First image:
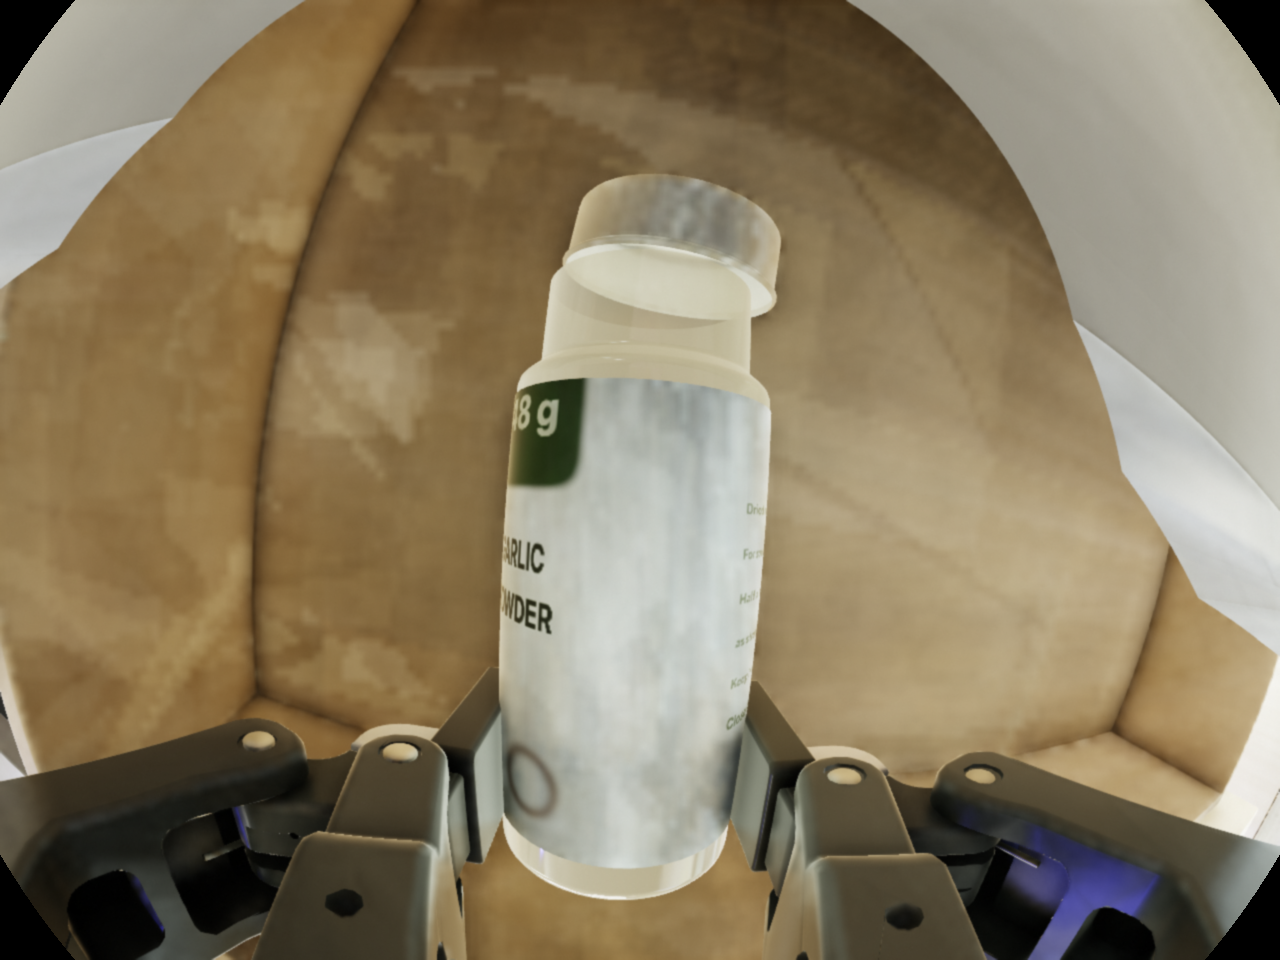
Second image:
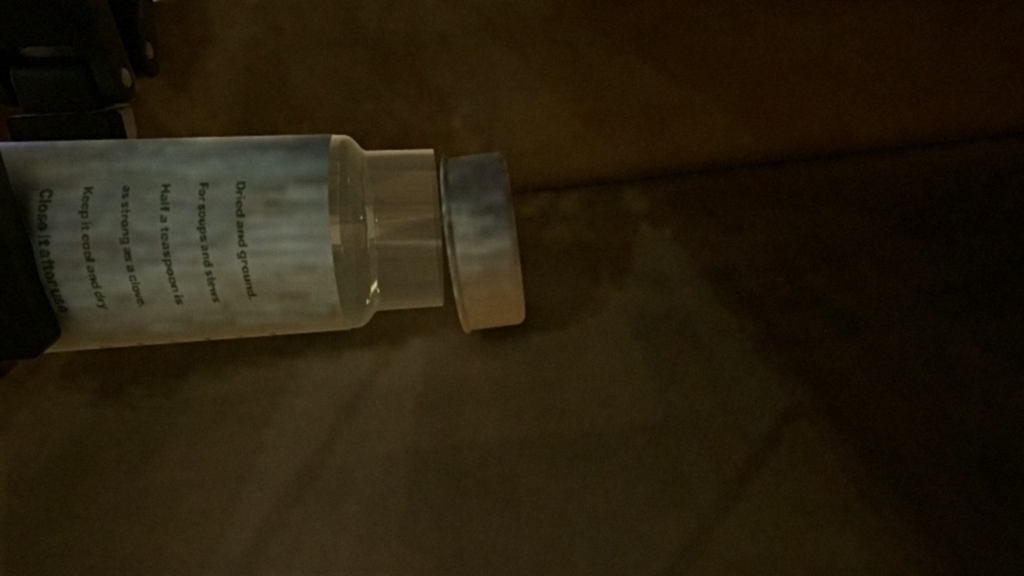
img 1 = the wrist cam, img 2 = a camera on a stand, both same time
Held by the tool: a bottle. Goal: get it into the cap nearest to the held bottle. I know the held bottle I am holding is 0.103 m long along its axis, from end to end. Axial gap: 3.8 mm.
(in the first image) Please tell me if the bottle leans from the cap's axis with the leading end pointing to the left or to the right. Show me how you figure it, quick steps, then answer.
Leading end at (650, 295)
50 mm back along its center line: (631, 579)
If it were straight, that would be at (598, 569)
The difference has a component of 34.0 px to the right
At about 5.73 px/mm, that's 34.0 / 5.73 = 5.9 mm
Its tail end leans asin(5.9 / 50) = 7° that way, so its leading end points to the left
Final answer: left
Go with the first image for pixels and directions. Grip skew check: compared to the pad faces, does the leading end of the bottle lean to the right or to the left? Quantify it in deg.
0°
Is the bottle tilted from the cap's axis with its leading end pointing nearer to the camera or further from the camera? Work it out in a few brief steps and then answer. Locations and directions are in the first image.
If it were straight, the bottle would be seen about 73° from end-on
It's seen about 67° from end-on
Its tail end leans 73 - 67 = 6° nearer to the camera, so its leading end points further from the camera
Final answer: further
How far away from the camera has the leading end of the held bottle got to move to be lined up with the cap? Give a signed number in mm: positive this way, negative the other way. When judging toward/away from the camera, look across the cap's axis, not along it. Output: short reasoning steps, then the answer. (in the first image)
The first image: leading end at (650, 295), cap at (668, 285)
The second image: leading end at (437, 228), cap at (455, 245)
Let g be the gap along the axis, d the offset away from the first image's camera, and s the offset to the right in the first image
s ≈ -2.8 mm
In the first image it looks 2.4 mm out along the axis: 0.95 g + 0.32 d = 2.4
In the second image it looks -4.4 mm across the axis (down is positive): 0.95 d + 0.3 s = -4.4
Solving: g = 3.8 mm, d = -3.7 mm
Final answer: +3.7
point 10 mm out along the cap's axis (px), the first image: (658, 335)
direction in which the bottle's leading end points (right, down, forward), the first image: [0.07, -1.00, 0.04]
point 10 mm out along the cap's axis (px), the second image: (412, 251)
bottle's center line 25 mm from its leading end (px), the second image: (325, 234)
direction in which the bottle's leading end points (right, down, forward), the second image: [0.99, -0.07, 0.16]
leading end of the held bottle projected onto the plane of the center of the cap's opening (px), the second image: (453, 226)
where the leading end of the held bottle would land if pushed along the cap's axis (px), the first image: (654, 276)
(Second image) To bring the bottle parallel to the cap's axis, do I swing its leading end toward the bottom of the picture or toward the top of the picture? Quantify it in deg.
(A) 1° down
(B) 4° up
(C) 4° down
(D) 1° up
B
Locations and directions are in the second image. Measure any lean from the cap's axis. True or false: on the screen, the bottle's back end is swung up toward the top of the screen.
True
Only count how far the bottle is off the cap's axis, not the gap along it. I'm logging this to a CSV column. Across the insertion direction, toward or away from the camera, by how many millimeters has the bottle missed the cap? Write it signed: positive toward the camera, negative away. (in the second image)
-1.6
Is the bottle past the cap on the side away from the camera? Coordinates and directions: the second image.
Yes
